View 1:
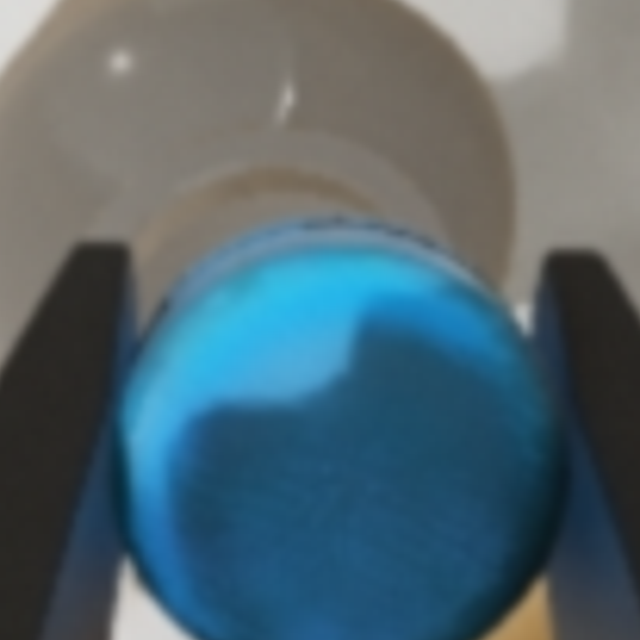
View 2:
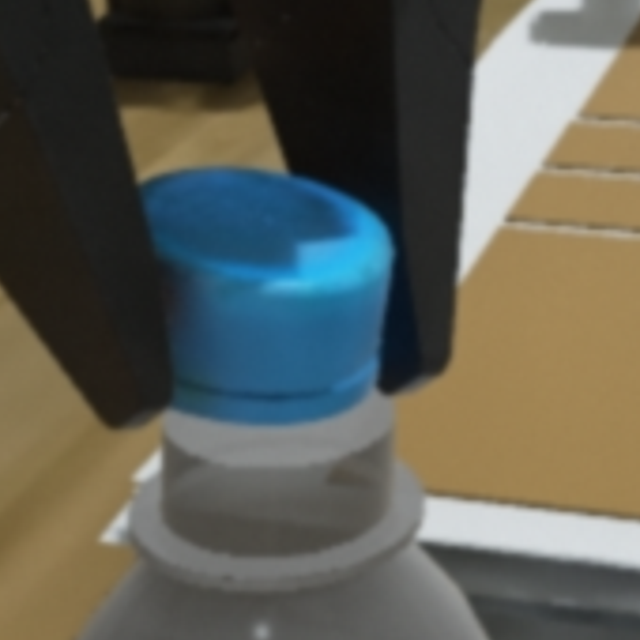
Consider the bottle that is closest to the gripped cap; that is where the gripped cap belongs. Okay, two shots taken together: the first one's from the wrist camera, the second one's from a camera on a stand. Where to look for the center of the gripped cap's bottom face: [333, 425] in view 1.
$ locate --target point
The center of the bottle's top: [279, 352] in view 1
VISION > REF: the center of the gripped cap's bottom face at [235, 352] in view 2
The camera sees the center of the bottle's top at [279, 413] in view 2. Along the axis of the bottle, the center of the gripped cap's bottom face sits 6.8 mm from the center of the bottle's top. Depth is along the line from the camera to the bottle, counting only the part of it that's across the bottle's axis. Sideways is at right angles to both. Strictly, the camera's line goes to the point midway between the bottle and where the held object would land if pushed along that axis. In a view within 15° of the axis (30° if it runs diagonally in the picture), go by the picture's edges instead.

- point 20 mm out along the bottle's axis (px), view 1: [322, 448]
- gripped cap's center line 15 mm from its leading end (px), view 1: [345, 478]
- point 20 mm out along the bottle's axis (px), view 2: [270, 246]
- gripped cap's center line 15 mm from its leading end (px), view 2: [253, 231]
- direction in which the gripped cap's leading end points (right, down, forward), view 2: [-0.14, 0.94, 0.32]
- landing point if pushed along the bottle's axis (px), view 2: [238, 408]
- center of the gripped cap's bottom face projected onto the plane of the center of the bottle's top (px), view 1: [318, 394]

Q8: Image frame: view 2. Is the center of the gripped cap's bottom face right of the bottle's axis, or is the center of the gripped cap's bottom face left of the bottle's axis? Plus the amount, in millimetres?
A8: left, 4.5 mm

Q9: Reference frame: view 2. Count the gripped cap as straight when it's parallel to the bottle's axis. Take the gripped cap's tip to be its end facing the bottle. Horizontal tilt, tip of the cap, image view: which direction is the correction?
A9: Right

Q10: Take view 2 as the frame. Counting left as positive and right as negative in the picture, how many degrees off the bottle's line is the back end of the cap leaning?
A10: -10°

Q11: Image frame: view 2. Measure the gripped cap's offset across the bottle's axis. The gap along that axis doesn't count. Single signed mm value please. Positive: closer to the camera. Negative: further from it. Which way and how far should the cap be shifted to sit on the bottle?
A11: 1.7

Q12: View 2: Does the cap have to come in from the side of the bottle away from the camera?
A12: Yes

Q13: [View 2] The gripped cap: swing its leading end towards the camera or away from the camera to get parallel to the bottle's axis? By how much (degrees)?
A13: towards, 3°
